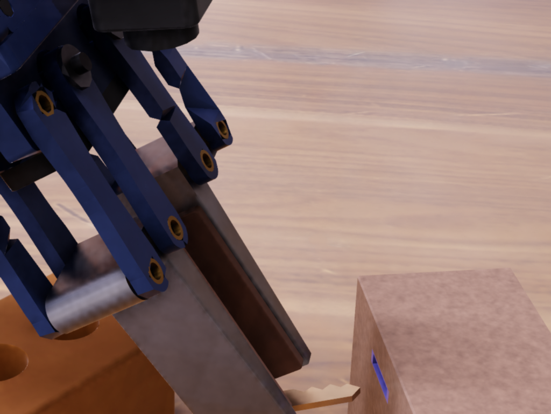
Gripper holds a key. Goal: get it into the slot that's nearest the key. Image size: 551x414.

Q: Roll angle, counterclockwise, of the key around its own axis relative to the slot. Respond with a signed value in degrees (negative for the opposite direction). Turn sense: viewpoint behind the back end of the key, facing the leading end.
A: -1
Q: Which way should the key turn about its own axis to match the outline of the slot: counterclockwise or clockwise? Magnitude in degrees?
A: 1° counterclockwise
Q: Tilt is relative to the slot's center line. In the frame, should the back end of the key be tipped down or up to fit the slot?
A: up
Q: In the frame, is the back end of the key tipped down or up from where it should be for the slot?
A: down
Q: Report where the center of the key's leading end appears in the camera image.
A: (360, 390)
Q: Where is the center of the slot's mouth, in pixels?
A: (379, 375)
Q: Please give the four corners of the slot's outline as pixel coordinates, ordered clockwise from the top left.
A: (373, 353), (387, 388), (386, 399), (372, 363)
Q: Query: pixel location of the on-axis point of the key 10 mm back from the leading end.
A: (324, 396)
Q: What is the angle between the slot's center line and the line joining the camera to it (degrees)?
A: 77
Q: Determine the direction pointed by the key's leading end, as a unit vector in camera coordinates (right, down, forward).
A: [0.98, -0.13, 0.12]
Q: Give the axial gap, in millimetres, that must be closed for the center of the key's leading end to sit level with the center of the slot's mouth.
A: 5.6 mm
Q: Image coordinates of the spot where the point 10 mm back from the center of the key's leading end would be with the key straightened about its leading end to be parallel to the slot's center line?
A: (323, 393)
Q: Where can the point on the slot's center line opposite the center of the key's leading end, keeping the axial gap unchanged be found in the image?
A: (359, 377)
